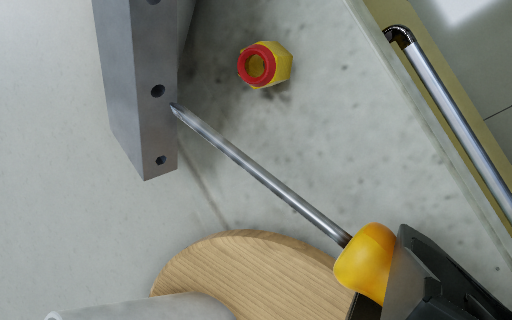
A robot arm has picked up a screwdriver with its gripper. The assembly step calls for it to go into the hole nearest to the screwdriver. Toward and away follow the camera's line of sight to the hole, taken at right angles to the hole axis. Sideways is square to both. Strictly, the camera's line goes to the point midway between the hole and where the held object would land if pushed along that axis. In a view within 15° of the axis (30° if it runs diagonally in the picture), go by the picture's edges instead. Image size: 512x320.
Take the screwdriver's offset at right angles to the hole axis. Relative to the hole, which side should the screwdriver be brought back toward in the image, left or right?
Left
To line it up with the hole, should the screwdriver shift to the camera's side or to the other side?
the camera's side
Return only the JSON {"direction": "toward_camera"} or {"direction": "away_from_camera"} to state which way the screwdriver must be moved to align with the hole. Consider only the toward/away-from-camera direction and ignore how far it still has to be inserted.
{"direction": "toward_camera"}
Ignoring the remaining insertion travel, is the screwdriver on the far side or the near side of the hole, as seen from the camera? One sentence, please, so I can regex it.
It is on the far side.
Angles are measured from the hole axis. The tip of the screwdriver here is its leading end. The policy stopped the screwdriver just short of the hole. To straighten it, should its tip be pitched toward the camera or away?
Its tip should be pitched away from the camera.
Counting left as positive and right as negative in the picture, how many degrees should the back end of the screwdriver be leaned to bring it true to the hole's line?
11°
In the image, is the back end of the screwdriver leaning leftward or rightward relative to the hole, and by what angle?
Rightward, 11°
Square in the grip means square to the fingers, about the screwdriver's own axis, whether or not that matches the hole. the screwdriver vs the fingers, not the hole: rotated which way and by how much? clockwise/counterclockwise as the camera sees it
counterclockwise, 25°
